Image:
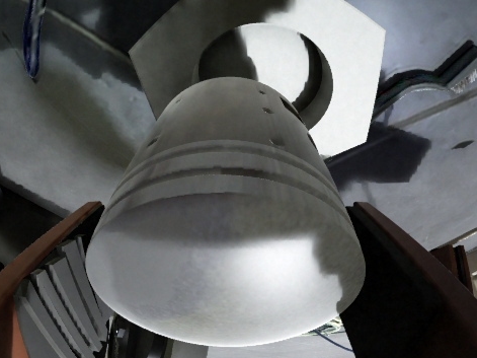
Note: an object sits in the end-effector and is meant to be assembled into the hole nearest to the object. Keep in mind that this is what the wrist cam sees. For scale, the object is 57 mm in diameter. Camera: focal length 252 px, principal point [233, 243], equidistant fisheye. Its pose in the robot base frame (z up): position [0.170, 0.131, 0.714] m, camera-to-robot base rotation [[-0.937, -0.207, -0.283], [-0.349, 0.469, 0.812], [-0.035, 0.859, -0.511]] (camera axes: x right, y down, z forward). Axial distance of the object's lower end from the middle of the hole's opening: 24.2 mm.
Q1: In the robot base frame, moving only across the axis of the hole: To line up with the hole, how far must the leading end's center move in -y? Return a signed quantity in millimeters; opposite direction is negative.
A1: 17.9
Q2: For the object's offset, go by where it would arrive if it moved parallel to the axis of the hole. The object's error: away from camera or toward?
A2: Away from the camera.
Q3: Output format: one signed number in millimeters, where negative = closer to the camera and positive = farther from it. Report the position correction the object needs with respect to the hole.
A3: -13.9
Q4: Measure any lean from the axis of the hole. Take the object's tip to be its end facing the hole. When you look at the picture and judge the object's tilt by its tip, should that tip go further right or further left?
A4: The tip should go further right.
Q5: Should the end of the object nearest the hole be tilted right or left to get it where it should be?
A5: right
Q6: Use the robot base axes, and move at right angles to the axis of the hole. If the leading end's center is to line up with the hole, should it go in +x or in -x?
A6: -x
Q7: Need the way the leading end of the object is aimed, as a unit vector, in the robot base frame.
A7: [-0.03, 0.16, -0.99]
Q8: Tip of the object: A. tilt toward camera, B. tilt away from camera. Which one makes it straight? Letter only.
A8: A
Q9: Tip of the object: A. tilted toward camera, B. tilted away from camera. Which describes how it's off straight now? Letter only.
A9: B
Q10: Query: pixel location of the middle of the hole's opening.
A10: [263, 90]
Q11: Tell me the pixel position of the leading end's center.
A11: [230, 151]
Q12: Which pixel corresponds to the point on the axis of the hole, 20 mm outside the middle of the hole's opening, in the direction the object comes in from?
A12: [266, 113]
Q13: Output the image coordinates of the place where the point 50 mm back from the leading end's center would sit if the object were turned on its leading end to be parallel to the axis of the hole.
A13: [221, 279]
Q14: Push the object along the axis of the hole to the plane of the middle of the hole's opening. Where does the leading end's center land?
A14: [232, 118]
